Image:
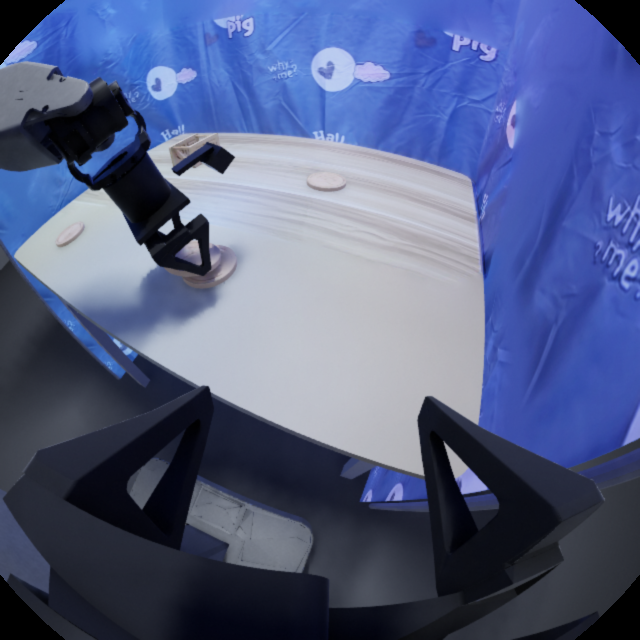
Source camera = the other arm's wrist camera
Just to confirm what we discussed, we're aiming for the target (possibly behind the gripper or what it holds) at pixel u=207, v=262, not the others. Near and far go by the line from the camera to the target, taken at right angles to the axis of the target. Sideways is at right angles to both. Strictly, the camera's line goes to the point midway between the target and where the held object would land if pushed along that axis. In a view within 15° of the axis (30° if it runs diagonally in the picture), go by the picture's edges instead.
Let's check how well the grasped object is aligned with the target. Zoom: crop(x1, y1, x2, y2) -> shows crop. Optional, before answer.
crop(120, 190, 260, 330)
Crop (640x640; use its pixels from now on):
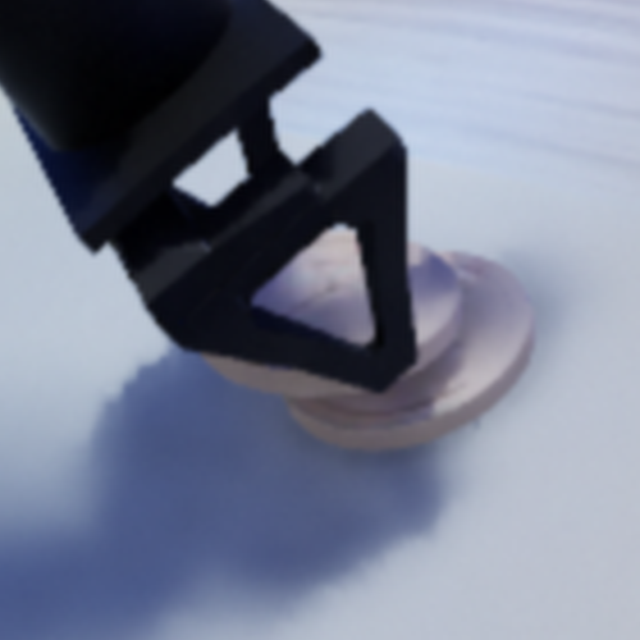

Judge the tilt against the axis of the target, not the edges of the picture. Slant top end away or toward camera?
toward

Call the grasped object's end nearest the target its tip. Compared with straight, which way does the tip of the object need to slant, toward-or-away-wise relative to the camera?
Away from the camera

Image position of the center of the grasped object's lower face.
x=328, y=319

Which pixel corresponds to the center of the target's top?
x=401, y=333

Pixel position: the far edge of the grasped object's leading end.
x=307, y=256

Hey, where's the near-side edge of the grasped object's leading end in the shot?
x=353, y=394

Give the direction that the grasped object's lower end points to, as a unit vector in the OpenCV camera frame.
[-0.21, 0.72, 0.66]

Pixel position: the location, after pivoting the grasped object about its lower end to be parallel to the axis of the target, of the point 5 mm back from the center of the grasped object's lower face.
x=323, y=306

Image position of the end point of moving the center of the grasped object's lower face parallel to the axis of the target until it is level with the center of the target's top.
x=338, y=349
